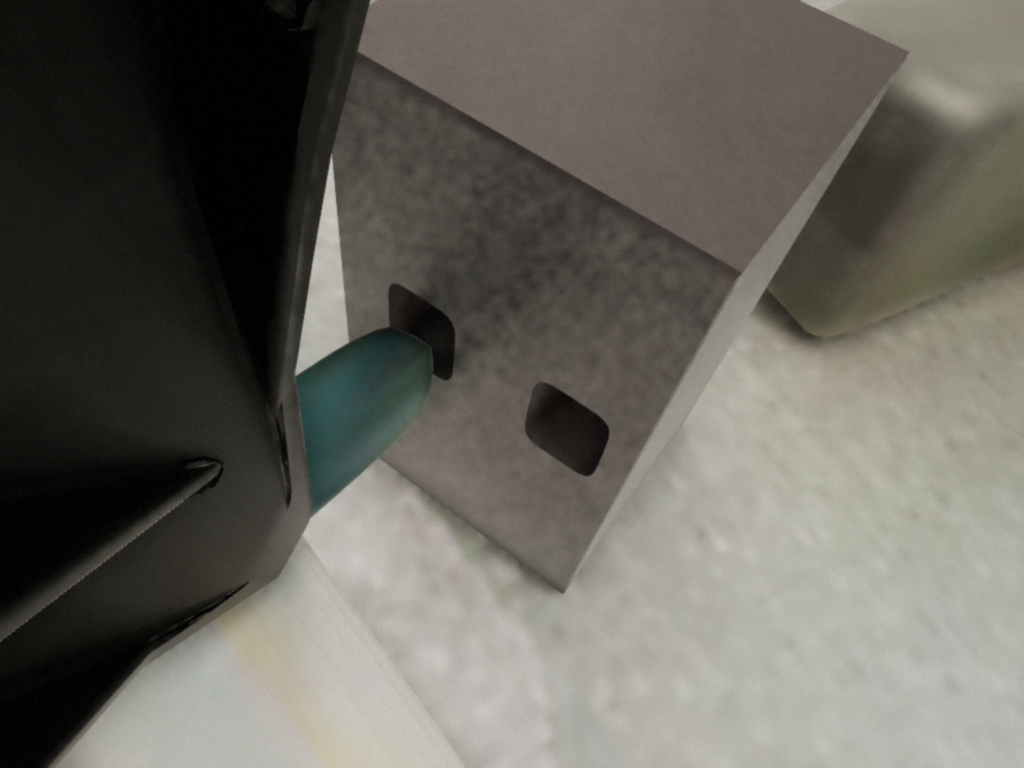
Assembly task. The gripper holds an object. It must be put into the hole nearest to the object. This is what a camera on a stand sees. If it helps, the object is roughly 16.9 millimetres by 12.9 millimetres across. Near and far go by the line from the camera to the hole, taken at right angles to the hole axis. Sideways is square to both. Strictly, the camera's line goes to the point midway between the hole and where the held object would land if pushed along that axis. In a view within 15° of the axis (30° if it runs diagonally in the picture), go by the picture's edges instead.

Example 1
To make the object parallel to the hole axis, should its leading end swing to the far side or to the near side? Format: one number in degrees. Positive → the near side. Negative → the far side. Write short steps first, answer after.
If it were straight, the object would be seen about 63° from end-on
It's seen about 54° from end-on
Its tail end leans 63 - 54 = 9° to the near side, so its leading end points to the far side
Final answer: +9

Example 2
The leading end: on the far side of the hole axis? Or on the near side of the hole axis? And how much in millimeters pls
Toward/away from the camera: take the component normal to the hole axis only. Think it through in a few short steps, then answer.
Leading end at [417, 357], hole at [421, 333]
Gap along the axis ≈ 0.6 mm
Pushed straight in, it lands at [420, 355]
Its miss has a component of 15.4 px to the far side
Scale that way ≈ 2.84 px/mm
Offset = 15.4 / 2.84 = 5.4 mm
Final answer: 5.4 mm to the far side

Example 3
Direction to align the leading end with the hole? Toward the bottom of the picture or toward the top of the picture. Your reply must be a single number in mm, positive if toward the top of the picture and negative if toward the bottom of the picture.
+2.4

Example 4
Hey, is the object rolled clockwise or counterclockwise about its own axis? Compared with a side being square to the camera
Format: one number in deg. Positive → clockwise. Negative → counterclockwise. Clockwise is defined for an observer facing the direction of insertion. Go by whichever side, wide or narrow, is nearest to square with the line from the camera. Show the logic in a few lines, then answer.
Across its leading end, its midline runs from [397, 345] to [438, 369]
Square to the camera, that would run from [401, 336] to [433, 377]
So it's rolled about 34° counterclockwise
Final answer: -34

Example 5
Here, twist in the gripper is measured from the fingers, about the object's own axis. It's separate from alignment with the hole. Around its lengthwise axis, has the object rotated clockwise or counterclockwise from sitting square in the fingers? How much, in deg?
4 degrees counterclockwise

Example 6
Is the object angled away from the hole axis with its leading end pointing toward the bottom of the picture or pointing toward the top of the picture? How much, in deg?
5 degrees down

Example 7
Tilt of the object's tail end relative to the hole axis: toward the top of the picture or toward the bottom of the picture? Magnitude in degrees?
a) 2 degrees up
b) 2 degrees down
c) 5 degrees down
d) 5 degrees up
d

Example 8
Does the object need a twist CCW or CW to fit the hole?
It needs a 7° twist CW.

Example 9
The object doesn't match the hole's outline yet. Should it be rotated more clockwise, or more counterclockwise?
It should be rotated more clockwise.

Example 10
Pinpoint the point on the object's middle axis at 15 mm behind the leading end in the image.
[356, 405]

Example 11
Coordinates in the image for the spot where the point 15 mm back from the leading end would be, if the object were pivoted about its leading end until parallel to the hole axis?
[356, 415]
